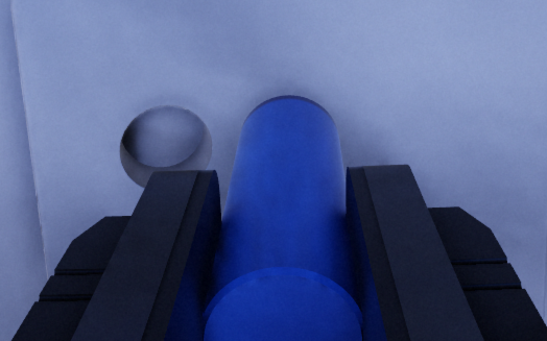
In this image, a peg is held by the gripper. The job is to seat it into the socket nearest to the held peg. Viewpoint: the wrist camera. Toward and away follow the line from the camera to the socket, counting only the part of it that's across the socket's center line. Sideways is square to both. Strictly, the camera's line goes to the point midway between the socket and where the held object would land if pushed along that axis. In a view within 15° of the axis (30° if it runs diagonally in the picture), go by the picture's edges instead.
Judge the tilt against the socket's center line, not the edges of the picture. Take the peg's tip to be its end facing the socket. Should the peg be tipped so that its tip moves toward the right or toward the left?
Its tip should move toward the left.
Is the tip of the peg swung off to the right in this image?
Yes.
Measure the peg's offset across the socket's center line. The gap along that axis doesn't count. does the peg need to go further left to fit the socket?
yes
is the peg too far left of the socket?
no
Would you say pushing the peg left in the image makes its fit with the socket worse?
No
